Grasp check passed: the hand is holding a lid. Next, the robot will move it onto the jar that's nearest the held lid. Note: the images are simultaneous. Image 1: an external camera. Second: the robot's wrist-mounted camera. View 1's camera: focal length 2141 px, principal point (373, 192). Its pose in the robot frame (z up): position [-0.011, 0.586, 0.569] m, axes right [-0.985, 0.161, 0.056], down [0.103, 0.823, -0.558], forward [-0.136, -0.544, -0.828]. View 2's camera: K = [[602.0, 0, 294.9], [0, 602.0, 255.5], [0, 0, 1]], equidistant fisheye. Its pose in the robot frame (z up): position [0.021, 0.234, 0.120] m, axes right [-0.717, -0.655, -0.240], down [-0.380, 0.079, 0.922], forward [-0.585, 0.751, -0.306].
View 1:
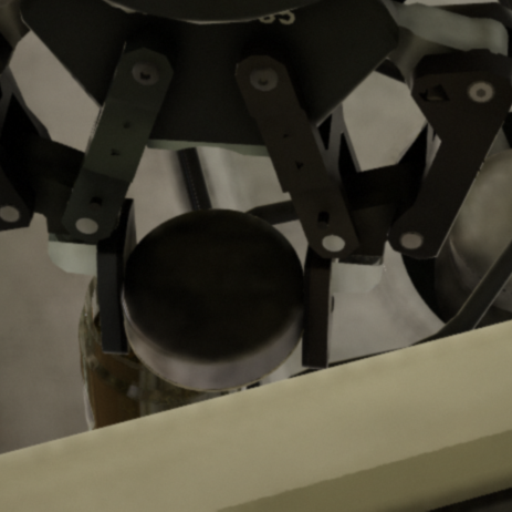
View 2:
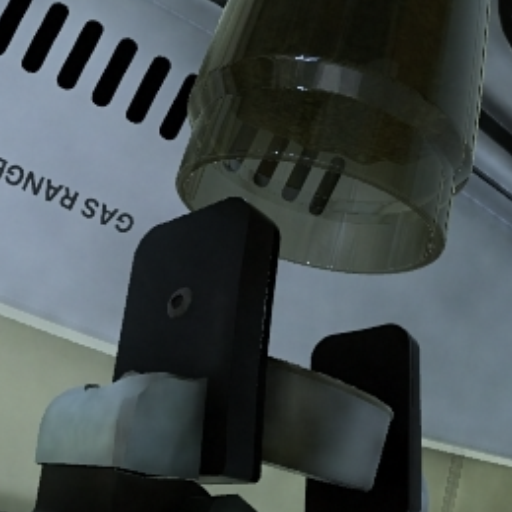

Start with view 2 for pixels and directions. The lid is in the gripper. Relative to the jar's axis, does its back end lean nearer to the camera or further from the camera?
Nearer

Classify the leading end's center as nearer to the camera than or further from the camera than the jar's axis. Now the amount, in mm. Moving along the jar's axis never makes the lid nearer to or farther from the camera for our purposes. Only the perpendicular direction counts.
21 mm further

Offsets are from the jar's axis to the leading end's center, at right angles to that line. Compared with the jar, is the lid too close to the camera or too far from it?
Too far

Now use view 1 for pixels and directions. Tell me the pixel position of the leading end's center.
(215, 312)

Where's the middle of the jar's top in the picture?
(162, 304)

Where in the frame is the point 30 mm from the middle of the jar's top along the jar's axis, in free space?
(158, 242)

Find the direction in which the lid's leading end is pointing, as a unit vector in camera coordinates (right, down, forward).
[0.01, 0.56, 0.83]

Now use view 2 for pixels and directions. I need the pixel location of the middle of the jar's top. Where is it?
(307, 224)

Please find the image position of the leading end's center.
(263, 379)

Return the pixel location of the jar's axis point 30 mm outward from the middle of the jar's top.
(254, 429)

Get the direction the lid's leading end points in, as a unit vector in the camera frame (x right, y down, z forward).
[0.28, -0.89, 0.35]

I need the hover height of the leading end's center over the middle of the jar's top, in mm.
21

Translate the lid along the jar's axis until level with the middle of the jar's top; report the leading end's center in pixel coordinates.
(293, 263)

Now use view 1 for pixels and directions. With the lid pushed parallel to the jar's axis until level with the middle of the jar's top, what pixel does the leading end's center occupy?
(216, 354)

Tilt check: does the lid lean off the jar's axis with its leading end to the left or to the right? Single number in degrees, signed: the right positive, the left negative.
4

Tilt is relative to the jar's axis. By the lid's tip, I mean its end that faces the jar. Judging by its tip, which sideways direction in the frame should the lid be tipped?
Left
